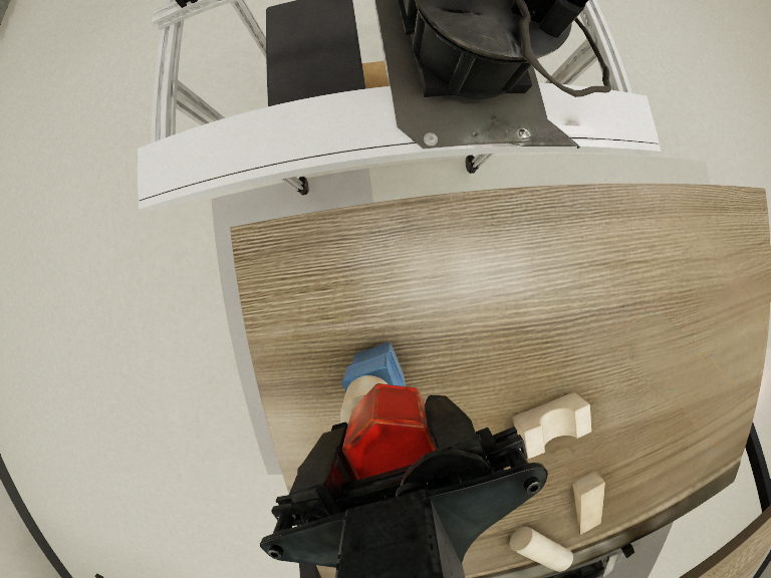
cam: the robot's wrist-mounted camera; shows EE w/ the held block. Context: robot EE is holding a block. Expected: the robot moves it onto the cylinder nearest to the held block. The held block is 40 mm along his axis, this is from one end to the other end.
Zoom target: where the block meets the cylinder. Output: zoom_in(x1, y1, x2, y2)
zoom_in(280, 310, 470, 500)
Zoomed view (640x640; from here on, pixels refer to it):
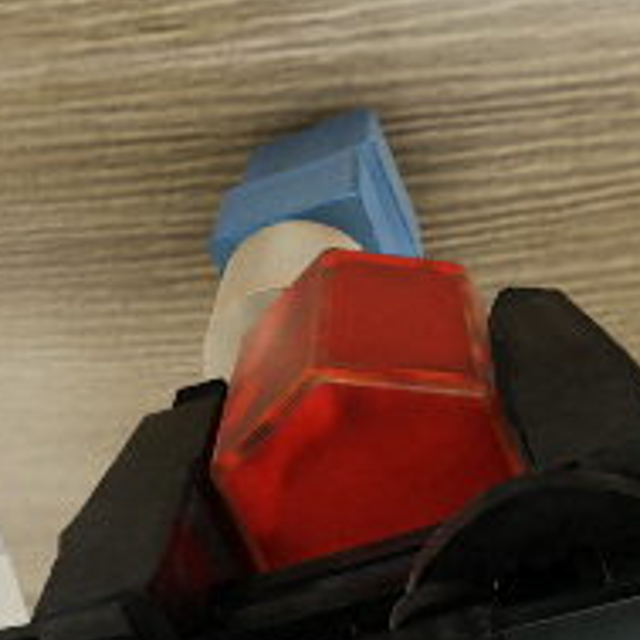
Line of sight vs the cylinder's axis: 28°
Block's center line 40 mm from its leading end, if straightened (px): [375, 495]
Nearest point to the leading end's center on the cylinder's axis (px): [291, 370]
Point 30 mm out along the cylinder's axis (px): [279, 468]
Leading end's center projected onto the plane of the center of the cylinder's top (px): [372, 353]
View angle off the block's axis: 27°
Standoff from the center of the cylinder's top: 0.7 mm
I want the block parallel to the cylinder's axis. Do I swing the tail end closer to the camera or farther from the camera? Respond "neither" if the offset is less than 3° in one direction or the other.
neither
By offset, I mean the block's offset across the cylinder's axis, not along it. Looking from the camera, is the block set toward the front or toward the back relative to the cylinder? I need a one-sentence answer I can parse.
It is set toward the front.
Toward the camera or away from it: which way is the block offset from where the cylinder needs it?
Toward
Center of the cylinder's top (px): [291, 368]
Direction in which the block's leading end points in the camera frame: [0.01, -0.11, 0.99]
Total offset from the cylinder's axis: 12.9 mm
